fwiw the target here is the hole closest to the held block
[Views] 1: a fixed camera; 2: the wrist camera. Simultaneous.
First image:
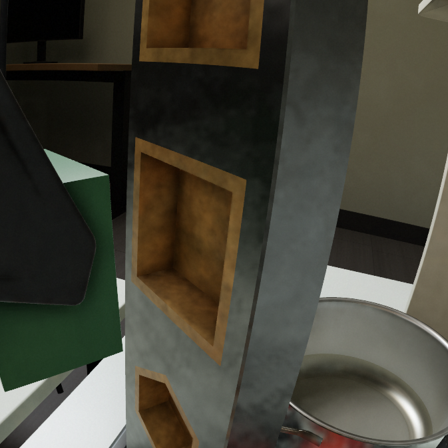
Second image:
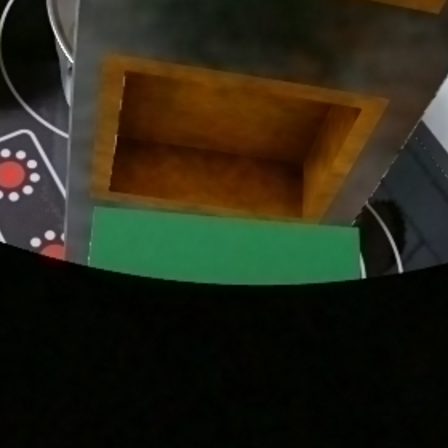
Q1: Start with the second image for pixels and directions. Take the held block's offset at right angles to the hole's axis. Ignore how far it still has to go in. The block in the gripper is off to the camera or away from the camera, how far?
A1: To the camera, 4.9 mm.
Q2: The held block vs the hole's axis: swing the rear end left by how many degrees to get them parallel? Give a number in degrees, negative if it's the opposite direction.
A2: 1
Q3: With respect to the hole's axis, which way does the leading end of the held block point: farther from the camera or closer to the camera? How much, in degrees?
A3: 3 degrees closer
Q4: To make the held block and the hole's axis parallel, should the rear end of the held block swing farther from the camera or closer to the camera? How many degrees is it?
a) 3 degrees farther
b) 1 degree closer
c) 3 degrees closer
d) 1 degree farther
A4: c
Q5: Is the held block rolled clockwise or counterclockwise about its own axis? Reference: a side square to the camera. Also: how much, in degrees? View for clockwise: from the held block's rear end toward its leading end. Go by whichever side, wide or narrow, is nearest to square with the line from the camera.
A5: 5 degrees clockwise
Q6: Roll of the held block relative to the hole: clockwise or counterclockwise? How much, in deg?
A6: 4 degrees counterclockwise
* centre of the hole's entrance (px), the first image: x=174, y=243
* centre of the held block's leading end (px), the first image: x=78, y=240
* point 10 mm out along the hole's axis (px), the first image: x=139, y=250
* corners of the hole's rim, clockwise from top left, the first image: x=140, y=152, x=232, y=192, x=213, y=346, x=136, y=276
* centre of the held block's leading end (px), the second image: x=215, y=267
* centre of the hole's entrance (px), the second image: x=224, y=153
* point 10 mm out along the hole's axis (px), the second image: x=221, y=201
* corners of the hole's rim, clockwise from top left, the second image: x=124, y=70, x=362, y=108, x=302, y=218, x=108, y=191
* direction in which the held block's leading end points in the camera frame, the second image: [0.03, -0.87, 0.49]
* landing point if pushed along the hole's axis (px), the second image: x=224, y=137
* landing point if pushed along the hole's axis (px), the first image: x=173, y=224
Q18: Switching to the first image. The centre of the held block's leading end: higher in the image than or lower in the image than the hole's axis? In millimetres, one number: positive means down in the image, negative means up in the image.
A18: -4.7
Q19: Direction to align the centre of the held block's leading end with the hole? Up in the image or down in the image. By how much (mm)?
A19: 4.7 mm down
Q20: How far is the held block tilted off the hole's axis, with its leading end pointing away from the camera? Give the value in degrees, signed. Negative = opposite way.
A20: 0
